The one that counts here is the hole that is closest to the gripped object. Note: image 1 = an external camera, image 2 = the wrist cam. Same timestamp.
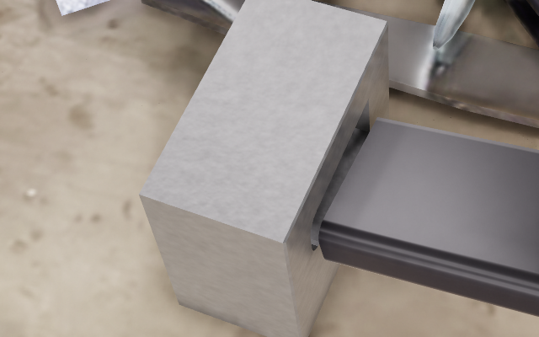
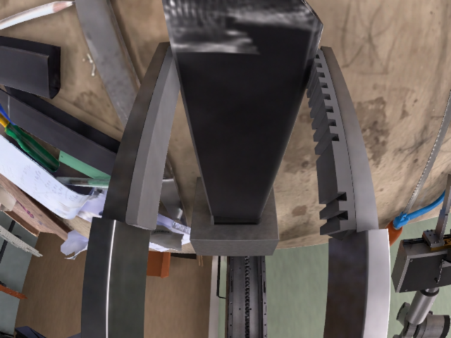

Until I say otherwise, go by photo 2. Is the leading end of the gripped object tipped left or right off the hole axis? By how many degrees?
1.2° left
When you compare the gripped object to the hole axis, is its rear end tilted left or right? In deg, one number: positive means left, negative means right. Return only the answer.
-1.2
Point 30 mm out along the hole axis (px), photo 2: (236, 196)
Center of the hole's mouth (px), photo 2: (236, 215)
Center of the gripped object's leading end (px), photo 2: (236, 208)
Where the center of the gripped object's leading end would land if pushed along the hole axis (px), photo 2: (236, 210)
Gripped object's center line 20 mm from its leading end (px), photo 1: (419, 207)
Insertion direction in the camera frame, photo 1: [-0.91, -0.29, 0.28]
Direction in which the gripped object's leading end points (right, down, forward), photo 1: [-0.87, -0.20, 0.44]
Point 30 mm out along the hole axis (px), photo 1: (445, 210)
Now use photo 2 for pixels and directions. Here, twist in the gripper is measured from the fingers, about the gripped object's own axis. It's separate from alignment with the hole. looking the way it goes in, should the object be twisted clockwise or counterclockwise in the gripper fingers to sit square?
counterclockwise
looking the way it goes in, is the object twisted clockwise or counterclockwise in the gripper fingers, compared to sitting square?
clockwise
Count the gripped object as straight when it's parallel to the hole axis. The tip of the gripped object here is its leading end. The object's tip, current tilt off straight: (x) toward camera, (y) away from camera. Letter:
y
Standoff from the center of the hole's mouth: 3 mm
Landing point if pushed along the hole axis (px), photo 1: (341, 187)
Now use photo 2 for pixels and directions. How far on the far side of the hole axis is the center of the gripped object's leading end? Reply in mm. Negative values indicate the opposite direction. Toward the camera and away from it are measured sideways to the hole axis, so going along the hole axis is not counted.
5
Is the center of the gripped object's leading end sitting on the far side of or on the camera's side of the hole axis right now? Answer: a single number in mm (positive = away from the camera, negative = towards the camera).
5
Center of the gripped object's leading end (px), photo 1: (352, 191)
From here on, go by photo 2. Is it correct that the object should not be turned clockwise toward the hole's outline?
Yes
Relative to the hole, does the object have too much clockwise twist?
Yes.
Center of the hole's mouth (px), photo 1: (341, 177)
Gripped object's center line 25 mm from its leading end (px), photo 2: (237, 197)
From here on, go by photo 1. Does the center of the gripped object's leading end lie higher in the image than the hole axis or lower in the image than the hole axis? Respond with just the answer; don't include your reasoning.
Lower
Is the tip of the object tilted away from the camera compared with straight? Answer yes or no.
yes
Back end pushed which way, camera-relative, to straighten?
Away from the camera.
